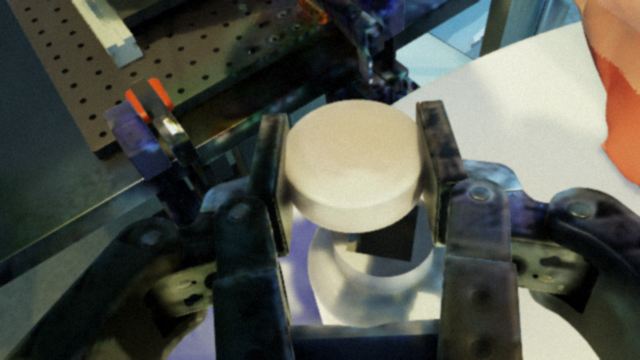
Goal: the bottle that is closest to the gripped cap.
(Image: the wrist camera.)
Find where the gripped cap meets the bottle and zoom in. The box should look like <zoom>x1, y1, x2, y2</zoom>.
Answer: <zoom>270, 70, 540, 340</zoom>
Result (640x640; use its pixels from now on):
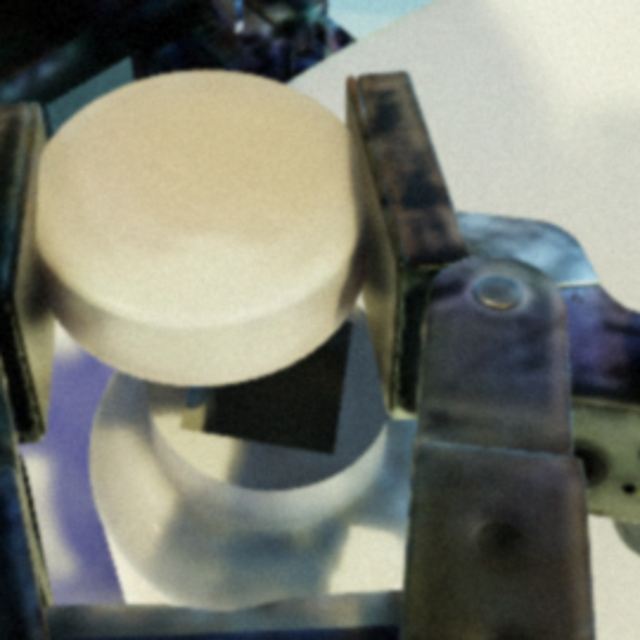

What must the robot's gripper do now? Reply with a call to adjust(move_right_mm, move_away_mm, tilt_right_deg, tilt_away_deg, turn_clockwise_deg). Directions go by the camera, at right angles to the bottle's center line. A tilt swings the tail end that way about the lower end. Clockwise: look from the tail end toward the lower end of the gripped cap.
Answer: adjust(8.4, -2.6, 0, -5, 0)

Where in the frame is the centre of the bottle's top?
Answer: (268, 374)

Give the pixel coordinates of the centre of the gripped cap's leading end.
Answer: (201, 251)

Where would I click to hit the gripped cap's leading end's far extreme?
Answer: (201, 135)

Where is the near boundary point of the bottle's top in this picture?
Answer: (272, 491)

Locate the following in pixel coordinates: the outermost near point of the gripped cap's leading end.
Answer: (200, 389)

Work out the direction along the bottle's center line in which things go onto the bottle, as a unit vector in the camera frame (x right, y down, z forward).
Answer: [0.10, 0.55, 0.83]

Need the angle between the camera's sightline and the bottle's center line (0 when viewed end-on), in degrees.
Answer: 27.9

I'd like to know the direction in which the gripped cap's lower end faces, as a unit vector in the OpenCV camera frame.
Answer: [0.10, 0.63, 0.77]

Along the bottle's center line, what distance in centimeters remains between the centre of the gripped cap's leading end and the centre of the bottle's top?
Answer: 2.75 cm

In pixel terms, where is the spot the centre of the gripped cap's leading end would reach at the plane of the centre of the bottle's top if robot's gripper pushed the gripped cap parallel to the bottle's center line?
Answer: (208, 358)
